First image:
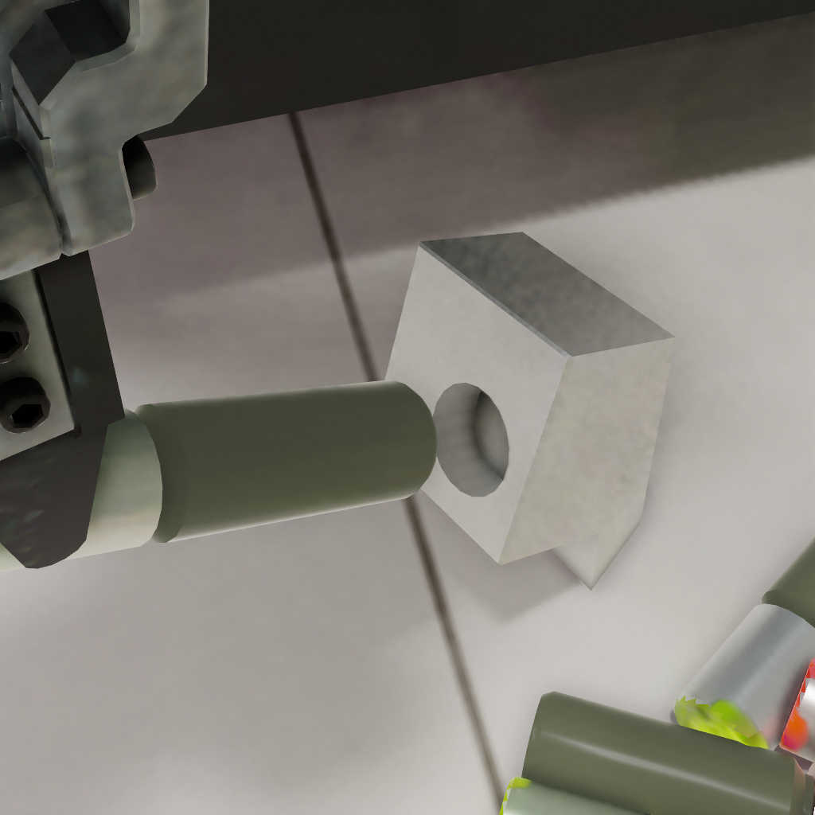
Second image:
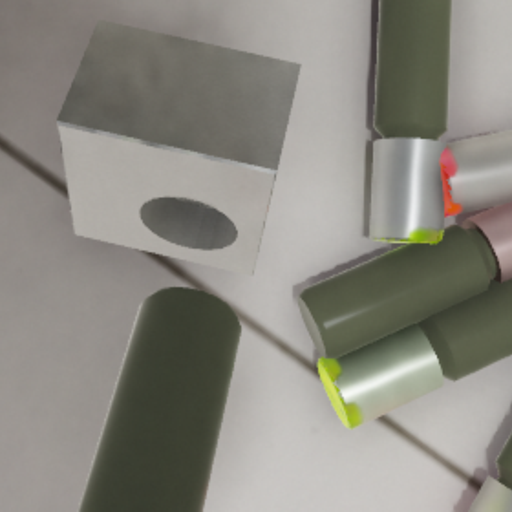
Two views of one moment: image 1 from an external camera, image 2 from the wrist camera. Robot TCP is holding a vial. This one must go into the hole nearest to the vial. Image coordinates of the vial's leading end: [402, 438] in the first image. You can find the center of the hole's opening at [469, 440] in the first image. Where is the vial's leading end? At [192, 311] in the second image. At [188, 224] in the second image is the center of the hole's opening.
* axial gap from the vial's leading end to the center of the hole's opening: 23 mm
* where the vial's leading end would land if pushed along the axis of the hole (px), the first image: [503, 415]
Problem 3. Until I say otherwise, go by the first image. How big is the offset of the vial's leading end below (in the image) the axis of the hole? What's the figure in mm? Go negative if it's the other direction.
-3
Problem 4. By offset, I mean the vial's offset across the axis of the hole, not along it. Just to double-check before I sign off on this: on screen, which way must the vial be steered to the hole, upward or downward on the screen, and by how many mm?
Downward, 3 mm
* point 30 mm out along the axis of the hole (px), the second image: [151, 355]
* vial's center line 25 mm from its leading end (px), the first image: [279, 455]
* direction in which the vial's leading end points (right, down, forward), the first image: [0.75, -0.09, 0.65]
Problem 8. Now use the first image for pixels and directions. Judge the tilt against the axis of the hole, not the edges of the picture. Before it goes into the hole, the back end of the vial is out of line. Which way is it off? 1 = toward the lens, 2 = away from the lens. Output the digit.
1
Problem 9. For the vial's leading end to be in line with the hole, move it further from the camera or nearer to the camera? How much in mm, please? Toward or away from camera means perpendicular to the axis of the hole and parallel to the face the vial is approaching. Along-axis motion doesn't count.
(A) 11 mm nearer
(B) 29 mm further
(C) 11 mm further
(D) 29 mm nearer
C
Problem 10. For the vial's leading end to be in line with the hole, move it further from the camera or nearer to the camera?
further
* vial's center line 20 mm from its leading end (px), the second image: [167, 411]
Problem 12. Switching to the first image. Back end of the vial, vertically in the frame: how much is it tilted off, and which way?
3°, up
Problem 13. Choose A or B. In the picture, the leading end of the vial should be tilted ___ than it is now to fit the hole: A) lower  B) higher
B
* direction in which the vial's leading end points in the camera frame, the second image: [0.19, -0.76, 0.63]
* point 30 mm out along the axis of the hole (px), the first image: [337, 470]
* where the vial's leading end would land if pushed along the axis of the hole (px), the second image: [219, 209]
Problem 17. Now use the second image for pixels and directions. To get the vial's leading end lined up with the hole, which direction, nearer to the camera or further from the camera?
further
